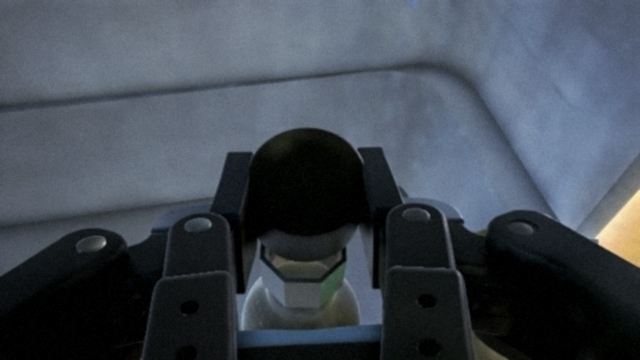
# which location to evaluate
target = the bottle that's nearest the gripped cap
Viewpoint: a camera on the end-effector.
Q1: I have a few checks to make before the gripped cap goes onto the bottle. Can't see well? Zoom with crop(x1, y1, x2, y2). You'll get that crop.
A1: crop(210, 130, 400, 320)
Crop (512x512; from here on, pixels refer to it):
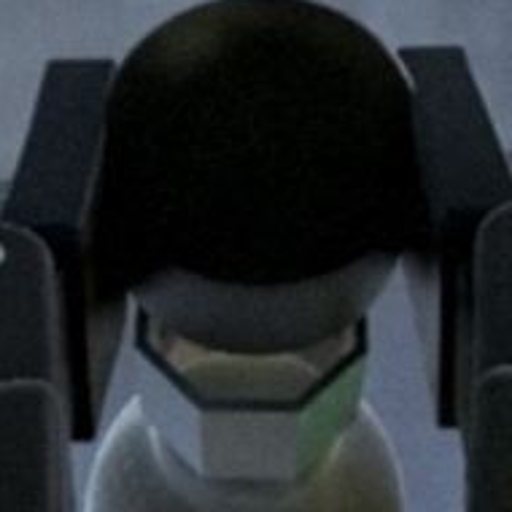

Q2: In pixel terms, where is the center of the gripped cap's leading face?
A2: (257, 217)

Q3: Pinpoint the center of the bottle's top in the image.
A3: (252, 305)

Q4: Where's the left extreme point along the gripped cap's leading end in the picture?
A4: (108, 216)

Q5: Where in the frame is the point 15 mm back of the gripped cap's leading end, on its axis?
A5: (258, 148)

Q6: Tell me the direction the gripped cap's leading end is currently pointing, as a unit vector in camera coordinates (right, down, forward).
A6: [-0.03, 0.49, 0.87]

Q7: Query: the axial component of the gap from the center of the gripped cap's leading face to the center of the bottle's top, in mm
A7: 4.7

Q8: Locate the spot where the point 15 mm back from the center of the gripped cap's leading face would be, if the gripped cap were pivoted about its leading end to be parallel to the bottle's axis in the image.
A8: (258, 131)

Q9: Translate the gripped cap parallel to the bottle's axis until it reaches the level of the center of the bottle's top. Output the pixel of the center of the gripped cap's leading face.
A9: (257, 241)

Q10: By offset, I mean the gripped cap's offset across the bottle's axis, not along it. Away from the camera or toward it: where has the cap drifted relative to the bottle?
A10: Away from it

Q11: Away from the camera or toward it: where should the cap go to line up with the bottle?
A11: Toward it

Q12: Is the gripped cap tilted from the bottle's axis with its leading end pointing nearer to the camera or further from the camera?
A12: Further

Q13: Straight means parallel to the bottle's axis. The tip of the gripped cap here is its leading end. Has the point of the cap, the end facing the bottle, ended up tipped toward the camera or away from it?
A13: Away from it
